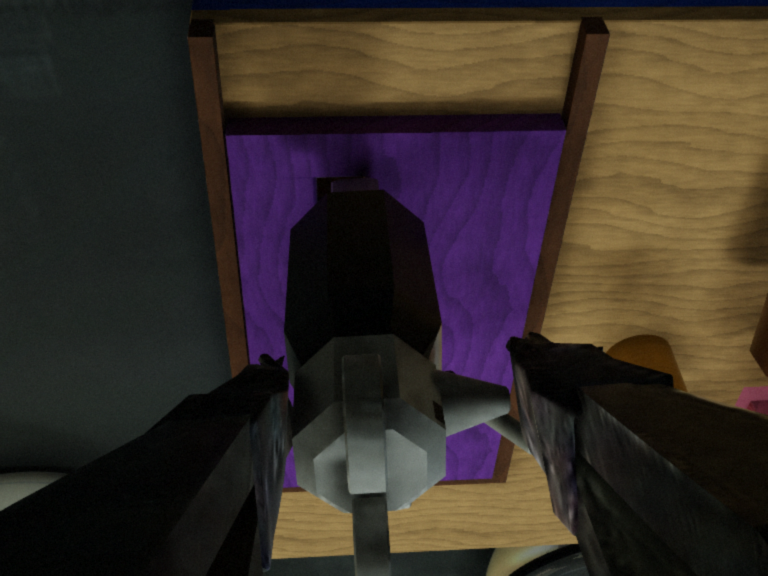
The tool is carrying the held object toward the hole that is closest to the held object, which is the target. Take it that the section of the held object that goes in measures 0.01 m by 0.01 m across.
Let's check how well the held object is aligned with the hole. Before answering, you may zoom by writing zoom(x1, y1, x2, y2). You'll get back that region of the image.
zoom(210, 110, 480, 380)
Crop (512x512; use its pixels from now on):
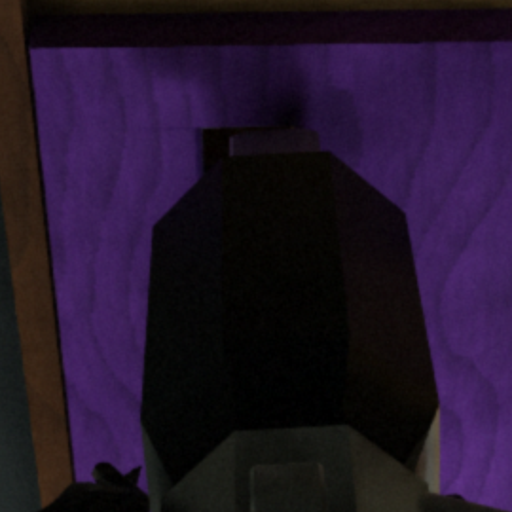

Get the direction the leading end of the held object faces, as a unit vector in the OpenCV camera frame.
[-0.05, -0.55, 0.83]

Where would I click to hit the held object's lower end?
x=275, y=156

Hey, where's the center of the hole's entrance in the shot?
x=249, y=168

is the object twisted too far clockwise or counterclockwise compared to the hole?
counterclockwise

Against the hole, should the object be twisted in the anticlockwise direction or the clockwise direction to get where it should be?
clockwise

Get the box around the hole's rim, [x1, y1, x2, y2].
[199, 129, 299, 206]

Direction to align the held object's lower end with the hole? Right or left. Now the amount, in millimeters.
left, 3.2 mm

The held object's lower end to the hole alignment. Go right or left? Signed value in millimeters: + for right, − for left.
-3.2

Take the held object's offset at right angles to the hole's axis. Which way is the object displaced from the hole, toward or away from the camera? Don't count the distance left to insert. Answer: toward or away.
toward

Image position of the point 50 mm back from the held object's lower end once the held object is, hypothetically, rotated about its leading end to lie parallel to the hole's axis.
x=302, y=490

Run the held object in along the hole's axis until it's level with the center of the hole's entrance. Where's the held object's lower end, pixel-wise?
x=274, y=138

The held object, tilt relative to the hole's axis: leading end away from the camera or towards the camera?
away

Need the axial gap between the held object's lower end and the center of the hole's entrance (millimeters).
3.3 mm

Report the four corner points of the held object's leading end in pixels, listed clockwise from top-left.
x=238, y=126, x=309, y=123, x=311, y=185, x=242, y=189
